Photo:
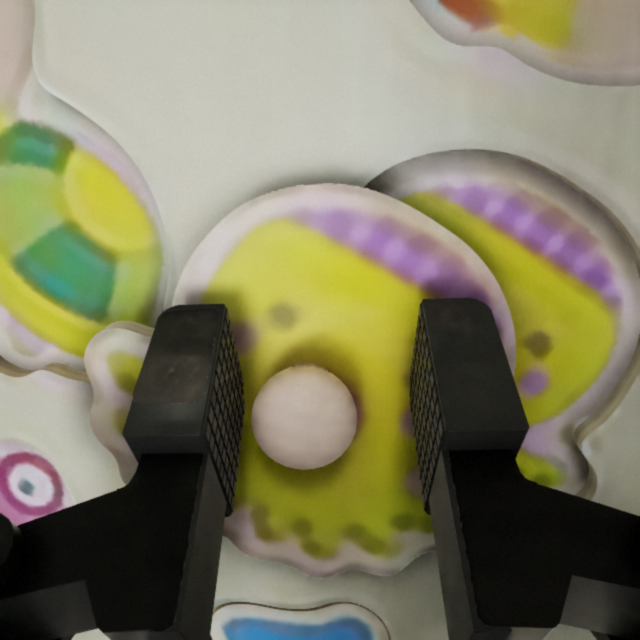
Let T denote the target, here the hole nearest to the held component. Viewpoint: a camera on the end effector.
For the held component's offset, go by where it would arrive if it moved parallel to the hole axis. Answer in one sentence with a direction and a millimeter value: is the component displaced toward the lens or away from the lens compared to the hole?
It is displaced 5 mm away from the lens.
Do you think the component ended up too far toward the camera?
No
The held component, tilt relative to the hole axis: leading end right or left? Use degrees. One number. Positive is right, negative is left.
-7
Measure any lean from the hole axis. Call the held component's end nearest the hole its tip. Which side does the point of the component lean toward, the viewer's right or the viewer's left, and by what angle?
The viewer's left, 7°
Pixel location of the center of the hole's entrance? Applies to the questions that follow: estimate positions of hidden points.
(436, 370)
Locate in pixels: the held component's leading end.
(306, 401)
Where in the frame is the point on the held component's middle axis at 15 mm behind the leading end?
(302, 455)
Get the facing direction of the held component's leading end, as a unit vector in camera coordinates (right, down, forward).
[0.01, -0.28, 0.96]
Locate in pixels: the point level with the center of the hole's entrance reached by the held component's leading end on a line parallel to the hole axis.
(312, 387)
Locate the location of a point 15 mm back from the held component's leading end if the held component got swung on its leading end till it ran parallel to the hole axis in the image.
(286, 454)
